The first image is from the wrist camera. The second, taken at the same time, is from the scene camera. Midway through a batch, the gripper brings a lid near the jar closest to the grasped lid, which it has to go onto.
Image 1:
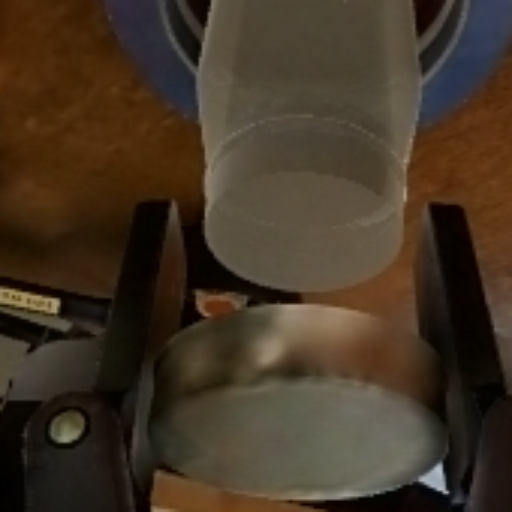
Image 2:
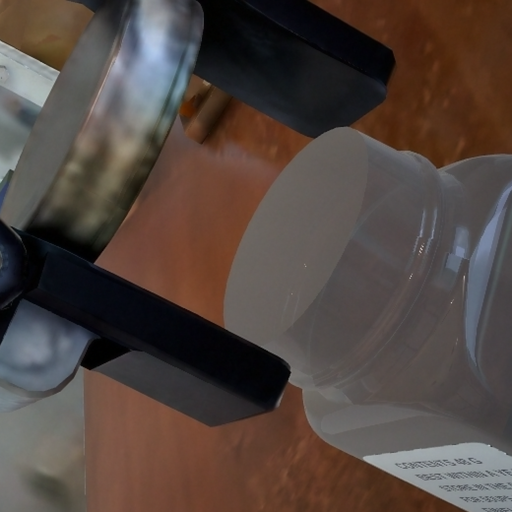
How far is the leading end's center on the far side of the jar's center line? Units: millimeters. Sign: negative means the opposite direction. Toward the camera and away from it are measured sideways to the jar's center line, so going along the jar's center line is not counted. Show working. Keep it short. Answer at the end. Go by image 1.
Image 1: leading end at [300, 383], jar at [303, 240]
Image 2: leading end at [125, 146], jar at [290, 236]
Let g be the gap along the axis, d the offset away from image 1's camera, and s the offset to the right in image 1
s ≈ 0.5 mm
In image 1 it looks 22.5 mm out along the axis: 0.8 g + 0.6 d = 22.5
In image 2 it looks 26.5 mm out along the axis: 0.93 g - 0.34 d + 0.16 s = 26.5
Solving: g = 28.3 mm, d = -0.3 mm
So: -0.3
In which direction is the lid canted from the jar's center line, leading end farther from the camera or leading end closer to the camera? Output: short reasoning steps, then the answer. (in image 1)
Leading end at [300, 383]
10 mm back along its center line: [297, 445]
If it were straight, that would be at [297, 447]
The difference has a component of 1.2 px closer to the camera
At about 2.44 px/mm, that's 1.2 / 2.44 = 0.5 mm
Its tail end leans asin(0.5 / 10) = 3° that way, so its leading end points farther from the camera
So: farther
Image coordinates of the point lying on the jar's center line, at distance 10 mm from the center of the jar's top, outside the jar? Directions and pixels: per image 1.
[301, 286]
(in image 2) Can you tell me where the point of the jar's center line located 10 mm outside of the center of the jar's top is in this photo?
[234, 206]
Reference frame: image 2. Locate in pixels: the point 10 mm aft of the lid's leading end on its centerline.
[63, 115]
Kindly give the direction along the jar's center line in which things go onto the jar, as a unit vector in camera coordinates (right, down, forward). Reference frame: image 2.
[0.87, 0.43, 0.25]
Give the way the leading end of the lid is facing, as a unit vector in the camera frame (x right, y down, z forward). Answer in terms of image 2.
[0.89, 0.42, 0.20]
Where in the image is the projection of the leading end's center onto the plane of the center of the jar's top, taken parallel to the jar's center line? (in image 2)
[290, 233]
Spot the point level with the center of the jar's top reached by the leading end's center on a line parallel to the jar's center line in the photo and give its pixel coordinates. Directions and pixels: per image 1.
[306, 238]
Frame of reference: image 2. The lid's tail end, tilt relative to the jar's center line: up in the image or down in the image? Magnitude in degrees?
1° down
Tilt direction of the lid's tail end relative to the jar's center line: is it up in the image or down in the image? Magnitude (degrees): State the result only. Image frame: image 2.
1° down
